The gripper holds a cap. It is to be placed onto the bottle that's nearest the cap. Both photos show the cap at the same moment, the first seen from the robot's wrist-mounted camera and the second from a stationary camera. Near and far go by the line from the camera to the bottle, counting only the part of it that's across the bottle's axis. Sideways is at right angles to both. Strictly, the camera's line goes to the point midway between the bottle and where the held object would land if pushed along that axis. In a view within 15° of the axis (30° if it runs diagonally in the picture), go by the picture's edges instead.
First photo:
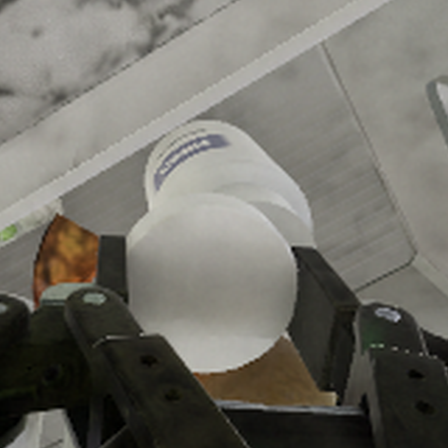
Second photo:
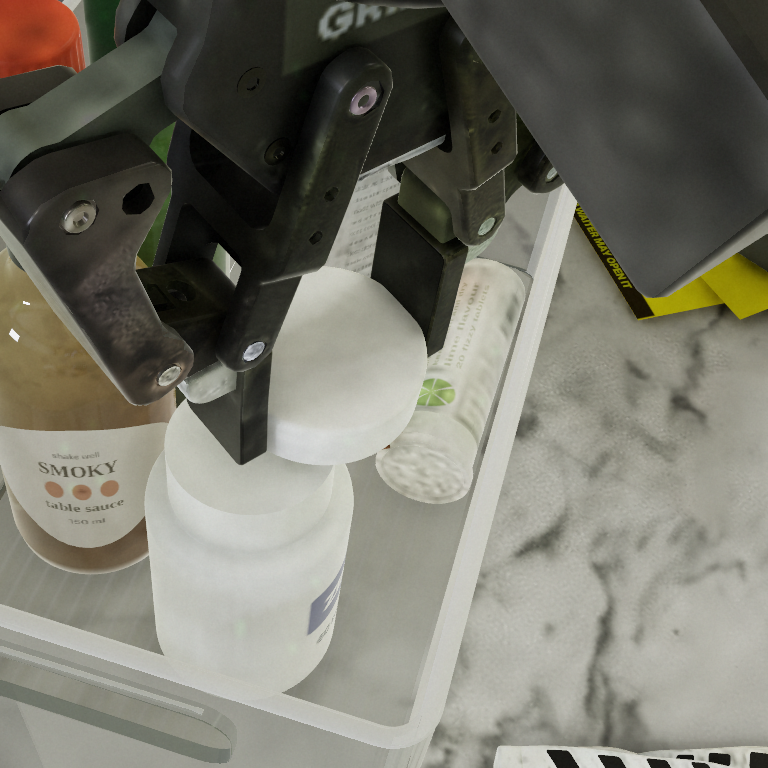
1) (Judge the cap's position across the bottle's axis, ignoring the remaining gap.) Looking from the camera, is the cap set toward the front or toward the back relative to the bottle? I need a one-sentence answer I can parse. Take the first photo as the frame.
It is set toward the front.
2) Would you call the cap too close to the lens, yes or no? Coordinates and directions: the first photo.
Yes
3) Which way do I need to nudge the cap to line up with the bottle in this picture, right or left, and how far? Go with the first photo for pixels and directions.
Right, 14 mm
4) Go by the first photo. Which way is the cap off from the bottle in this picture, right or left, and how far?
Left, 14 mm
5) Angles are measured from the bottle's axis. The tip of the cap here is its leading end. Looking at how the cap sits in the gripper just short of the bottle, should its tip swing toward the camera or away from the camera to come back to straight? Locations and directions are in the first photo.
Its tip should swing 4° toward the camera.
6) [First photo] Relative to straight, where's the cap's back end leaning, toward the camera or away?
It's leaning toward the camera.
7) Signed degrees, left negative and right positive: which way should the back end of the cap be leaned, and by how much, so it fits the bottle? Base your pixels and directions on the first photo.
-2°
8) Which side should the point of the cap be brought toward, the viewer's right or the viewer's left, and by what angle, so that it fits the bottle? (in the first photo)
The viewer's right, 2°
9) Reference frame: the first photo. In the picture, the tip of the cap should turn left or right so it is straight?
right
